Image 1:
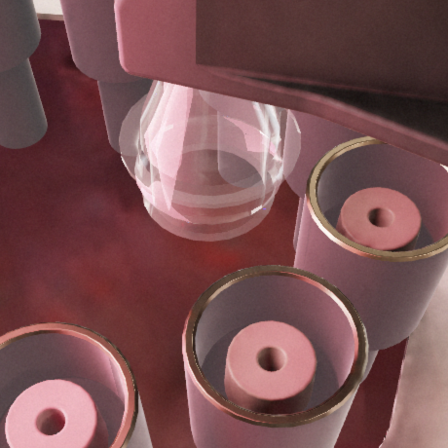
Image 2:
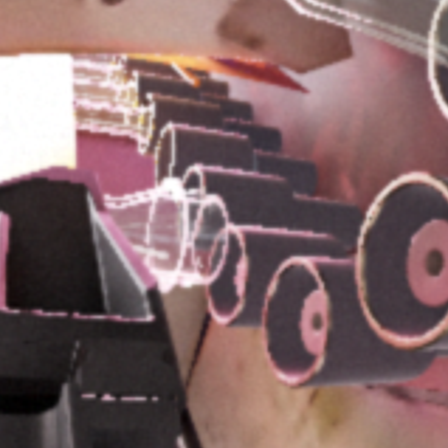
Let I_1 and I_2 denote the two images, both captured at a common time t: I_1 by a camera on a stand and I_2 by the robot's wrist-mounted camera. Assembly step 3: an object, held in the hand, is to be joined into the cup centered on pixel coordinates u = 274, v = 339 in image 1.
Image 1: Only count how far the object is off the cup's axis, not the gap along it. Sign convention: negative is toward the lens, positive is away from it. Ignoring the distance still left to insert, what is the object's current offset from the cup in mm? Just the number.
16.5
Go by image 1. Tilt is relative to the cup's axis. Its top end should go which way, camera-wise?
Toward the camera.
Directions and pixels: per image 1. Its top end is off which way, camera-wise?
Away from the camera.
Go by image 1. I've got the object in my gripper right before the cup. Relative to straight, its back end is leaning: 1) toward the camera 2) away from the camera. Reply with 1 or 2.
2
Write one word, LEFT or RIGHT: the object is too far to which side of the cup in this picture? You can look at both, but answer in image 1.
LEFT
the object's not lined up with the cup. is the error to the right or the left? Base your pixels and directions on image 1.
to the left
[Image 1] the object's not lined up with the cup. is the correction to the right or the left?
to the right
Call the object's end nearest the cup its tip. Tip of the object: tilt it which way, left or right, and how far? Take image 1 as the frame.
2° to the right
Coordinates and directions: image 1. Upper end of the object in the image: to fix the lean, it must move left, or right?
left
